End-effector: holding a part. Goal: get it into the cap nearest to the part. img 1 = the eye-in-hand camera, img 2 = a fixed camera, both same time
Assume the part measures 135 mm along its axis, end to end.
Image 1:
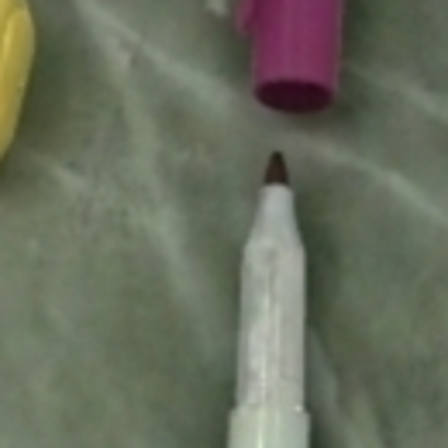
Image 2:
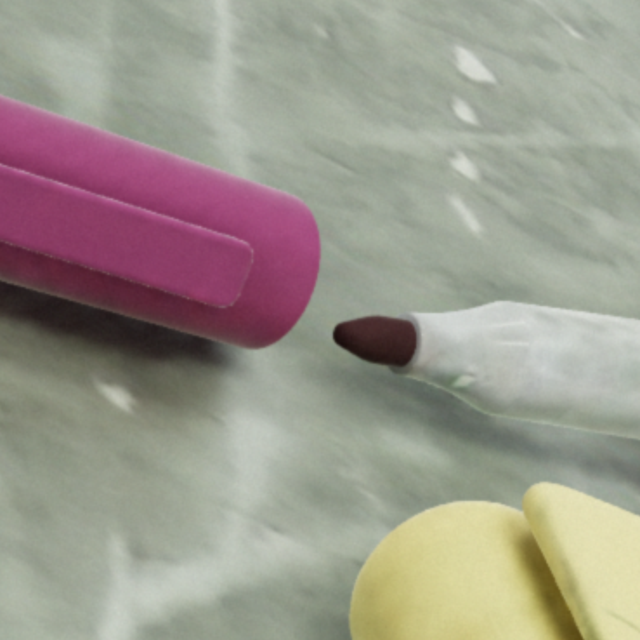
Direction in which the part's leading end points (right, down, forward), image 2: [-0.83, -0.13, -0.55]
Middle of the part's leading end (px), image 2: (336,333)
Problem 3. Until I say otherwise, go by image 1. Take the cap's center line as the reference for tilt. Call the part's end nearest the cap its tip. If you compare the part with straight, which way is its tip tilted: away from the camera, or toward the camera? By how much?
Away from the camera, 6.9 degrees
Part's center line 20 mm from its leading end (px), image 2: (565,368)
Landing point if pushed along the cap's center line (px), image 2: (265,311)
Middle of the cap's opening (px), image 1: (294,96)
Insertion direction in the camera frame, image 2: [-0.78, -0.23, -0.58]
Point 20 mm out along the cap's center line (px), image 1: (287,253)
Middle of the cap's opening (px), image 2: (268,271)
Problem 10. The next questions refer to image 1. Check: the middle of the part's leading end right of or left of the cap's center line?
Left
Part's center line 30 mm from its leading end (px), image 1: (270,375)
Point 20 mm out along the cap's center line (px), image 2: (486,339)
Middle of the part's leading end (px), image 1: (277,151)
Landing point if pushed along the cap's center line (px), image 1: (279,102)
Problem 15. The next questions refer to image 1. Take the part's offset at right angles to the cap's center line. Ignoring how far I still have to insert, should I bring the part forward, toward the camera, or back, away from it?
I should bring it forward.
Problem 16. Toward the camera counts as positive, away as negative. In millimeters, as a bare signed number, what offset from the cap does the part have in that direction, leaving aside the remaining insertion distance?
-2.0
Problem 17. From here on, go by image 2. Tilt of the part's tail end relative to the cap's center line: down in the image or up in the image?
Up
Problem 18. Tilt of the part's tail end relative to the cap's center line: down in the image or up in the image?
Up
